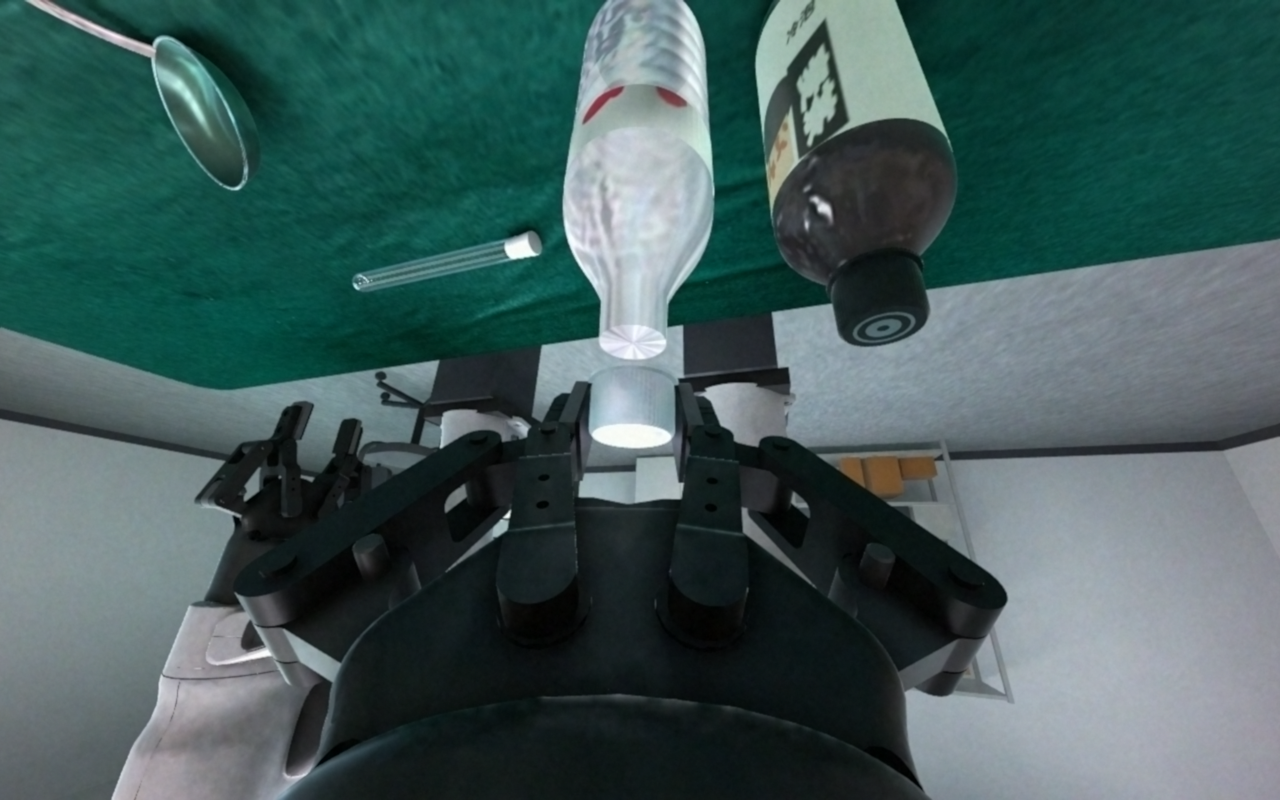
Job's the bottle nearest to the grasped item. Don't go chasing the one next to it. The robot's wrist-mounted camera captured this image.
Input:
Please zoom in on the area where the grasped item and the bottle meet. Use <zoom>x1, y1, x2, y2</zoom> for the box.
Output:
<zoom>560, 310, 720, 470</zoom>
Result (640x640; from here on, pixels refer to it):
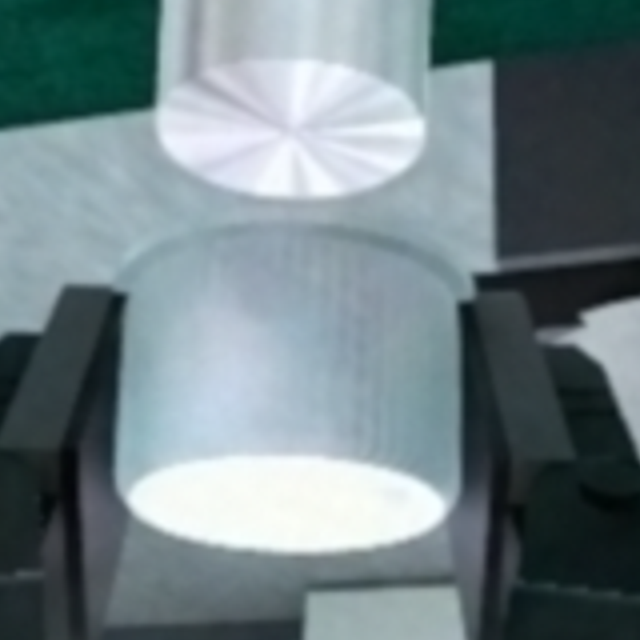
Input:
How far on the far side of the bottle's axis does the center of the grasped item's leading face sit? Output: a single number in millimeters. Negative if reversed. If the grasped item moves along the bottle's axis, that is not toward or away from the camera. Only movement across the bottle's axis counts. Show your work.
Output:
Leading end at (293, 289), bottle at (291, 135)
Gap along the axis ≈ 14.0 mm
Pushed straight on, it lands at (298, 162)
Its miss has a component of 27.3 px away from the camera
Scale that way ≈ 5.03 px/mm
Offset = 27.3 / 5.03 = 5.4 mm
Final answer: 5.4
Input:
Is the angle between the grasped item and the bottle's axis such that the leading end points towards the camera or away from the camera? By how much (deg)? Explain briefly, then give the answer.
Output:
Leading end at (293, 289)
20 mm back along its center line: (287, 486)
If it were straight, that would be at (285, 487)
The difference has a component of 0.7 px towards the camera
At about 3.24 px/mm, that's 0.7 / 3.24 = 0.2 mm
Its rear end leans asin(0.2 / 20) = 1° that way, so its leading end points away from the camera
Final answer: away, 1°
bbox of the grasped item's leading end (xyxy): [114, 205, 472, 357]
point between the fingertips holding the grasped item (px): (291, 404)
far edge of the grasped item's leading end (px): (290, 358)
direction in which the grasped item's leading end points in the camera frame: [0.02, -0.92, 0.38]
